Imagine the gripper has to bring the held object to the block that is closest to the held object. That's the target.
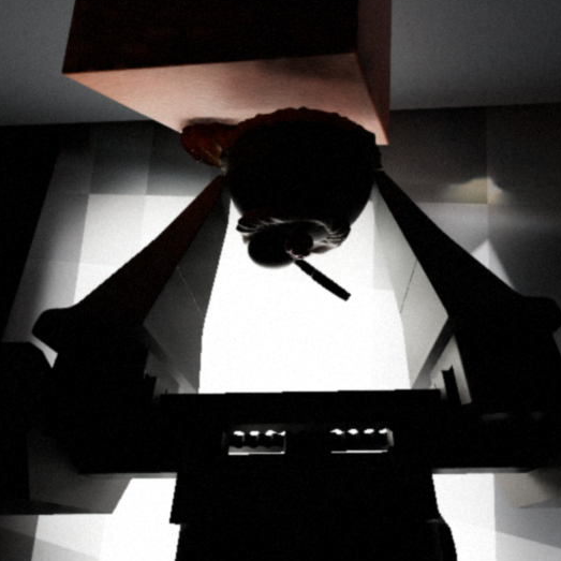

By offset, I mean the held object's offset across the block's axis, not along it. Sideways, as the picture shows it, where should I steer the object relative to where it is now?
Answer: Further left
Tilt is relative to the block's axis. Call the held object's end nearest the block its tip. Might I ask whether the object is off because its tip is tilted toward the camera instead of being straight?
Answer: No
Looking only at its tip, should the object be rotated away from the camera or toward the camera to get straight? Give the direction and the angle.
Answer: Toward the camera, 21°
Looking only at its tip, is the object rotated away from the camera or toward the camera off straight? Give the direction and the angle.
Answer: Away from the camera, 21°
